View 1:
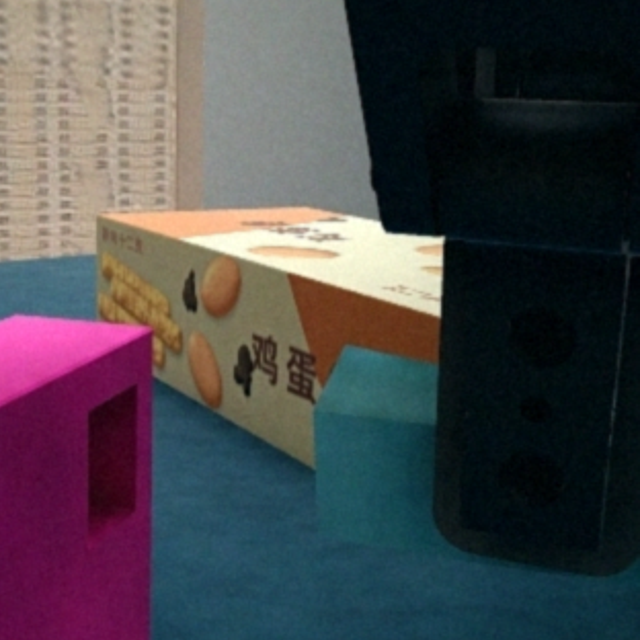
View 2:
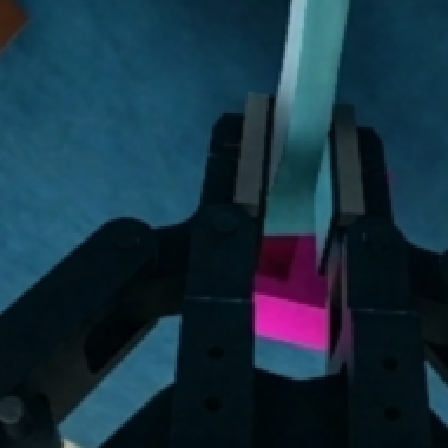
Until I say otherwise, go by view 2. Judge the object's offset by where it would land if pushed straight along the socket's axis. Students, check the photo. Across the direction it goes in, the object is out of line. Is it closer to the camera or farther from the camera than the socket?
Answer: Closer
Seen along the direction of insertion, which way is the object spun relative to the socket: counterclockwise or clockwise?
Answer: It's spun counterclockwise.
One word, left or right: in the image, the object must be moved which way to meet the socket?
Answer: left
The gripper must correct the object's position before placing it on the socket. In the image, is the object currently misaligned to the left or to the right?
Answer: To the right
